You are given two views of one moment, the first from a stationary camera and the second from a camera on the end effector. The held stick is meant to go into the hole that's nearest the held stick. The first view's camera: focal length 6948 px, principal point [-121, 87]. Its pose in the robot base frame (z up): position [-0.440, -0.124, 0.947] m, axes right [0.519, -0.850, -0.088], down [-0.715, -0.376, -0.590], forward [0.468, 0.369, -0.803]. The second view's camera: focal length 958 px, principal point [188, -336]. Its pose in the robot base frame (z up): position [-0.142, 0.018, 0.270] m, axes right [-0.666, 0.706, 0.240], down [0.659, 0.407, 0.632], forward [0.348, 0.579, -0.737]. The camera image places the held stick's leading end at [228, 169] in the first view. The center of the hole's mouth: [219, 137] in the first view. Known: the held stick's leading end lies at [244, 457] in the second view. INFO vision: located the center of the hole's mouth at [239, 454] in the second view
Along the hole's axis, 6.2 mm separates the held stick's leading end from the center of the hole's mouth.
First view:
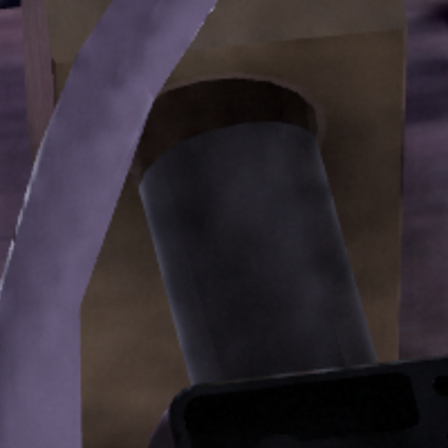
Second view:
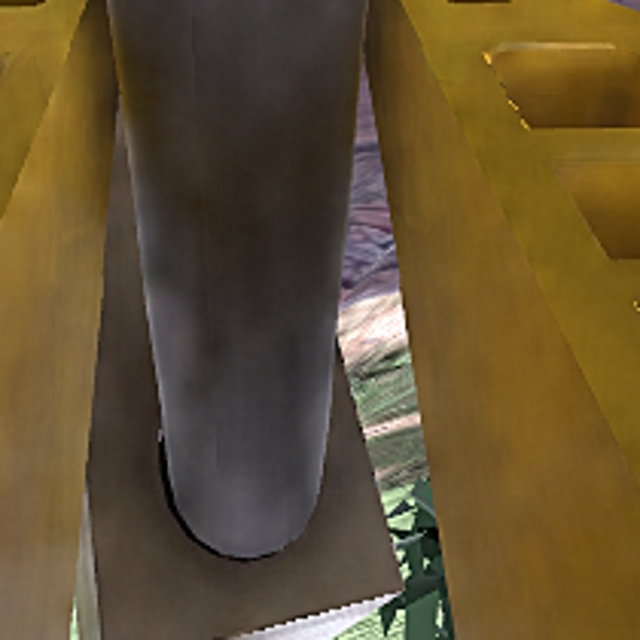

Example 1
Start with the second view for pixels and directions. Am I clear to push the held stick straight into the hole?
No. Swing the held stick's tail end 9 degrees right and 6 degrees down in the image, pivoting on its leading end. Shift the held stick 1.6 mm up in the image. Then guide it straight in.
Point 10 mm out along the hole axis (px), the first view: [228, 202]
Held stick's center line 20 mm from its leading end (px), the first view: [268, 308]
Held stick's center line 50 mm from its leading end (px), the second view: [242, 297]
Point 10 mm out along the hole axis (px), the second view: [249, 436]
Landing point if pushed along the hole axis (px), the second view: [238, 467]
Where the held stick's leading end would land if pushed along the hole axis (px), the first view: [223, 129]
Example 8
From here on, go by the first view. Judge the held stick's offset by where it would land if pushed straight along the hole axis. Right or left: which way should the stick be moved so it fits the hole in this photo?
left
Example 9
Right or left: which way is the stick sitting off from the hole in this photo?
right
